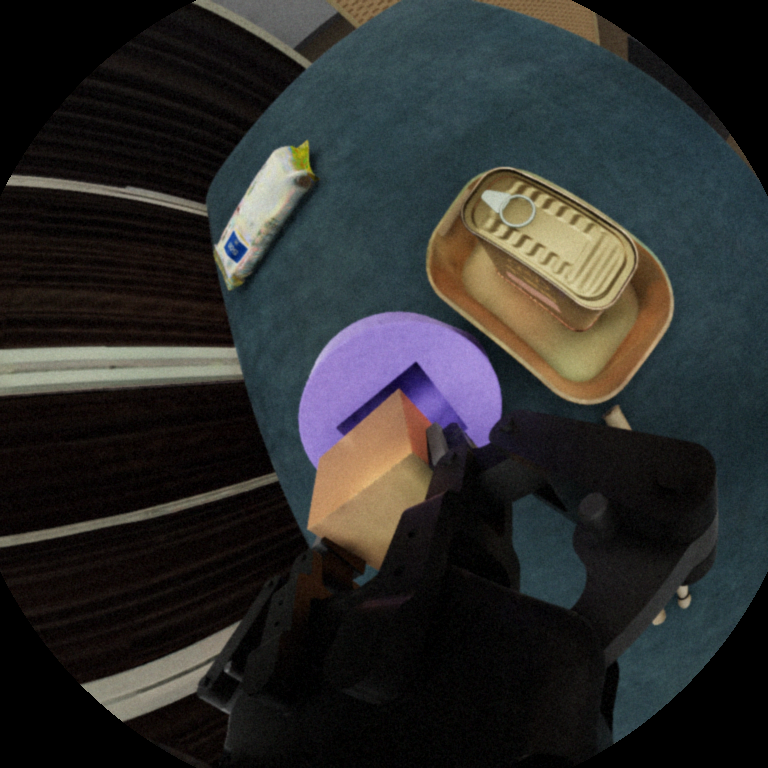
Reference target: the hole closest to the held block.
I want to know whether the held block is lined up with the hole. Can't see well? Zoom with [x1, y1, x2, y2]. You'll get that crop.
[190, 250, 500, 560]
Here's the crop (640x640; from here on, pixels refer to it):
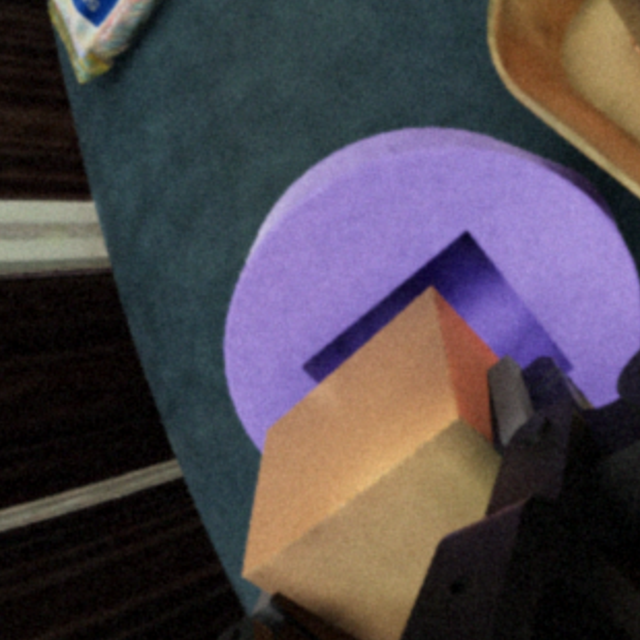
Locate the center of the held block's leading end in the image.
(416, 426)
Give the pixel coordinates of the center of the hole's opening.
(444, 367)
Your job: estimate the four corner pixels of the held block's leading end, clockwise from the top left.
(264, 429), (430, 284), (560, 418), (404, 535)
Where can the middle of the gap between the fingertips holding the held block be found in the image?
(425, 481)
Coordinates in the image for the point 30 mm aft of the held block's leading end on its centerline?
(432, 508)
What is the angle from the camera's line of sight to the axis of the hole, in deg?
32 degrees
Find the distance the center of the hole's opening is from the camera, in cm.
16.7 cm
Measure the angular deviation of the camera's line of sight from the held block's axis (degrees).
35 degrees
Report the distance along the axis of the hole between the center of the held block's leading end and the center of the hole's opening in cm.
2.3 cm
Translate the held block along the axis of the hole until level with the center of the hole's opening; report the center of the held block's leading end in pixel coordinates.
(407, 378)
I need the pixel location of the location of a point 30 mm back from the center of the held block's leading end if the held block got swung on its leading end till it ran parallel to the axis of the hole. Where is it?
(433, 511)
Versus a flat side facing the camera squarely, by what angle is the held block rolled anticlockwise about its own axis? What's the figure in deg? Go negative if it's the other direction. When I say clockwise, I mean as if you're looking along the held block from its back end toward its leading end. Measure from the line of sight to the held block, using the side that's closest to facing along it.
33
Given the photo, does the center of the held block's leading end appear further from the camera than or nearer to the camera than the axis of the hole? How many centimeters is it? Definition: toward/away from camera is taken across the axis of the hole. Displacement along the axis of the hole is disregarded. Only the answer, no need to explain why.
further, 0.1 cm
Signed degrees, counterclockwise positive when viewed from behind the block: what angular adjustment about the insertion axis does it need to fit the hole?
-2
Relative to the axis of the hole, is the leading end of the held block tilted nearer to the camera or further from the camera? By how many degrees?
further, 2 degrees
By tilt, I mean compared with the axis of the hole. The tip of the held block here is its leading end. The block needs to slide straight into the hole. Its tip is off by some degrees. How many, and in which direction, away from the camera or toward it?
2 degrees, away from the camera.
